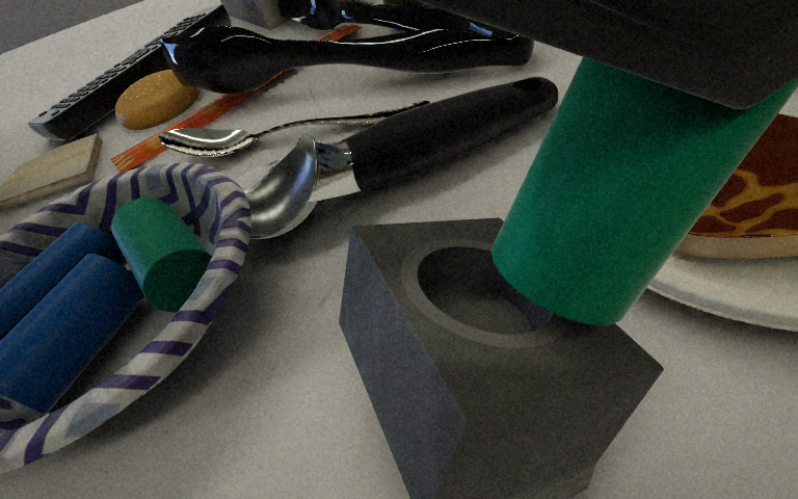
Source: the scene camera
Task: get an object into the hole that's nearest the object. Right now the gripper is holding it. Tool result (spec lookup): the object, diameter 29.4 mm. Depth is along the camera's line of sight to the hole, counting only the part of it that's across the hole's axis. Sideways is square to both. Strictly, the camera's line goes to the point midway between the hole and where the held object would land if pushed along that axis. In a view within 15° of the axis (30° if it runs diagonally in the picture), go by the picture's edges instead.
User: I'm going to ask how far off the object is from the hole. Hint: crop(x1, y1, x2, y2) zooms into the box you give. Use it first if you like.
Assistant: crop(330, 49, 780, 499)
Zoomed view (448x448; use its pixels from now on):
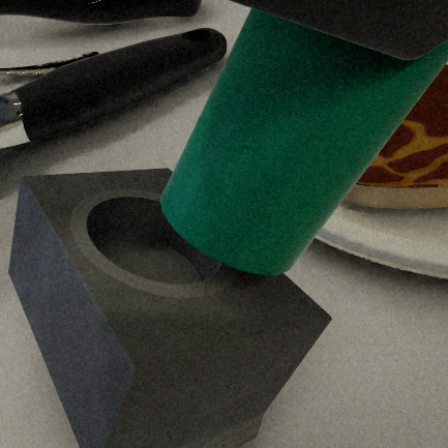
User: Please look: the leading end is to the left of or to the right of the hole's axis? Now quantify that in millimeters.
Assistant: 13 mm right
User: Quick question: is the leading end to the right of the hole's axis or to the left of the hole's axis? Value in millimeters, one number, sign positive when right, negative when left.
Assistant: 13
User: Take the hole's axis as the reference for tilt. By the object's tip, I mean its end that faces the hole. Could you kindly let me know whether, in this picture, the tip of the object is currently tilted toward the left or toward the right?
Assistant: The tip is tilted toward the left.
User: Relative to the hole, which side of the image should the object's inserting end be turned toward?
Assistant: Right
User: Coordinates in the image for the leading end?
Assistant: [225, 226]
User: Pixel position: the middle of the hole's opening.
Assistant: [153, 235]
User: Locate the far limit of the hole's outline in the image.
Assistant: [169, 204]
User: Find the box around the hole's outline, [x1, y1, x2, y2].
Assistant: [86, 197, 221, 283]
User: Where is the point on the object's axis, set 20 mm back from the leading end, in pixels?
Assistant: [275, 143]
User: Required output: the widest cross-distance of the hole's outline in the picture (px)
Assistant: 142
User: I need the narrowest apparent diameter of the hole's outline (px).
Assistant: 77
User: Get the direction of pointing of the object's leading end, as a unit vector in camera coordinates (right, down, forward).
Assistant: [-0.27, 0.80, 0.53]
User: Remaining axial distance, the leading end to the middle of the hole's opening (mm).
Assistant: 8 mm
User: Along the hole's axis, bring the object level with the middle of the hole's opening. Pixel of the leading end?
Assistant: [212, 255]
